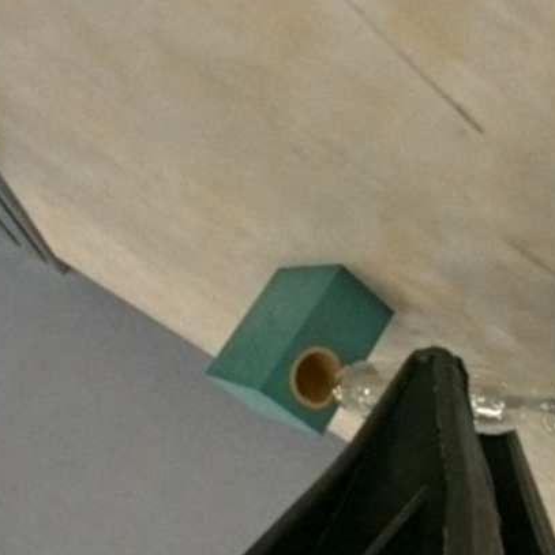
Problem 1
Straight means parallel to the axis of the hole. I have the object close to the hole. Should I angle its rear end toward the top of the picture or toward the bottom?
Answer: Bottom
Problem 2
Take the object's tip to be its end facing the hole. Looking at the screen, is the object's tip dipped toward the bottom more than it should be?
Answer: Yes
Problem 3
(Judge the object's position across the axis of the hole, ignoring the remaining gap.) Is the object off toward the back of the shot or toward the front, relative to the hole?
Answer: Toward the front
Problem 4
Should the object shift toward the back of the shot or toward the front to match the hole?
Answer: Toward the back
